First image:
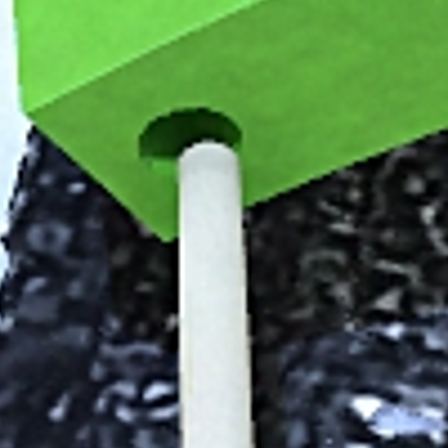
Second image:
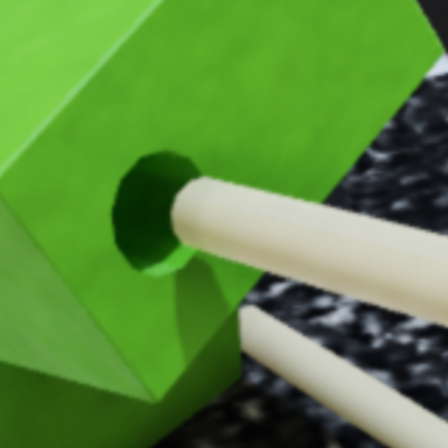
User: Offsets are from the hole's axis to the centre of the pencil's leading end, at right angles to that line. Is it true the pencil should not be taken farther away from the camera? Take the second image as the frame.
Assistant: Yes

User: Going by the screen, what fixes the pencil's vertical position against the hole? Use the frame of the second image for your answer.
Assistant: Bring it lower

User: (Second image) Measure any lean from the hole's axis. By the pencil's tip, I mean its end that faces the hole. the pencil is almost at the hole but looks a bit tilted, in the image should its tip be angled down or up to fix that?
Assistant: its tip should be angled down.

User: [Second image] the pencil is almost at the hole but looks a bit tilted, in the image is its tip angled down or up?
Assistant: its tip is angled up.

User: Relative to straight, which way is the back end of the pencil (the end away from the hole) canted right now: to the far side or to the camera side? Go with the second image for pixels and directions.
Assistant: Camera side
